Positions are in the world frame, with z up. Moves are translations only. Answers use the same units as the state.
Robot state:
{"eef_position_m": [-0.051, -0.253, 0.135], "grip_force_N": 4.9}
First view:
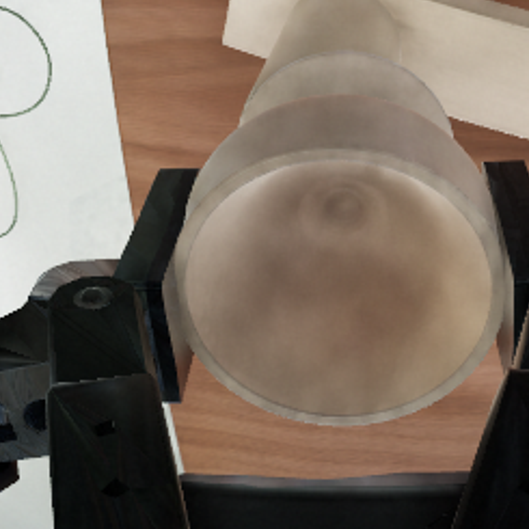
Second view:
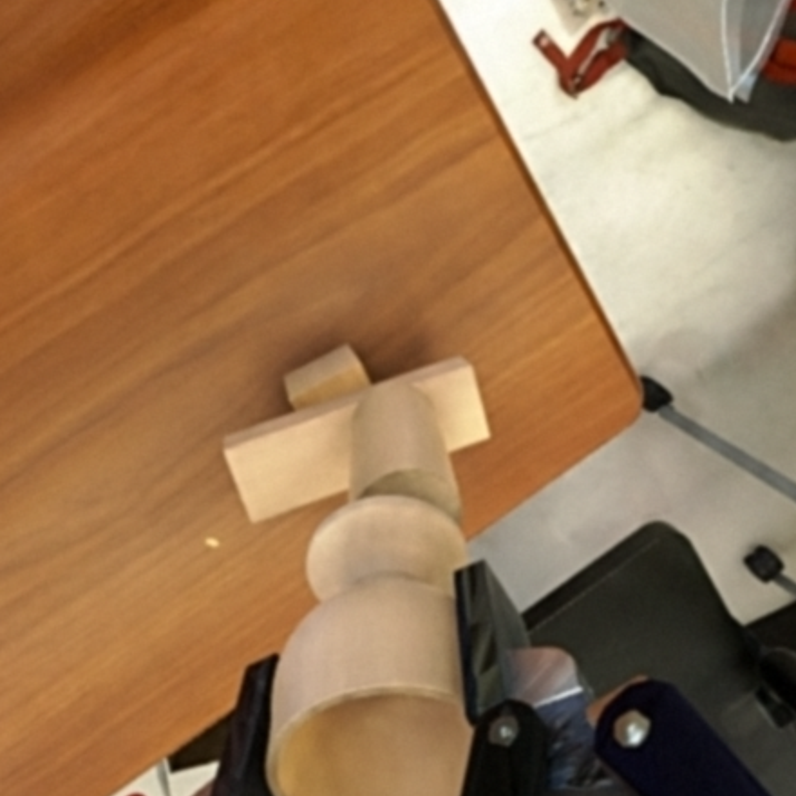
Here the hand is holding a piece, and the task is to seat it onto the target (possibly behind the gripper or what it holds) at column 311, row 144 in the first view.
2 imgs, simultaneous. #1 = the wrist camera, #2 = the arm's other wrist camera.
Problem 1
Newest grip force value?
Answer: 4.9 N
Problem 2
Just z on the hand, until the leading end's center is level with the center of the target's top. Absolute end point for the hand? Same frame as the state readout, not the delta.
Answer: [-0.051, -0.253, 0.129]
